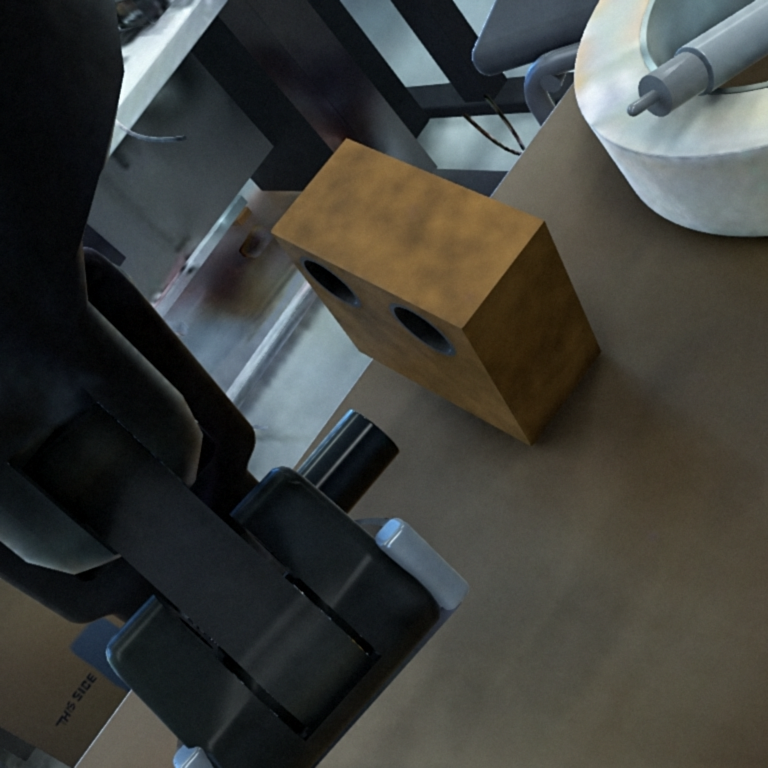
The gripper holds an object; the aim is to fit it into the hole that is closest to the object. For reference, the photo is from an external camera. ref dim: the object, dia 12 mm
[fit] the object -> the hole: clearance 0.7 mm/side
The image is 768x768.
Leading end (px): (375, 430)
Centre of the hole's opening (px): (422, 329)
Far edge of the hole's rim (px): (417, 337)
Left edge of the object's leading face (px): (350, 409)
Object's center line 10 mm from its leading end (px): (339, 472)
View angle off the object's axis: 82°
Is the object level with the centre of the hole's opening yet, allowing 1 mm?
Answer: No
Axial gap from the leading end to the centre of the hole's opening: 22 mm
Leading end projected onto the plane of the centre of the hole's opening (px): (446, 337)
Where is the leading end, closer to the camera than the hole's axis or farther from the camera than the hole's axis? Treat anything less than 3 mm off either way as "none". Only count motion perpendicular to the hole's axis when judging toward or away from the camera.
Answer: Closer
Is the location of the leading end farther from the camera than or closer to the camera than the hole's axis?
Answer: Closer
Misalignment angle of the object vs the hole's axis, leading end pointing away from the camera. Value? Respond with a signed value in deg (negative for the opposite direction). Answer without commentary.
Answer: -1
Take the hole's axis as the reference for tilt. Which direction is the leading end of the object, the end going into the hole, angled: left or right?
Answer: right
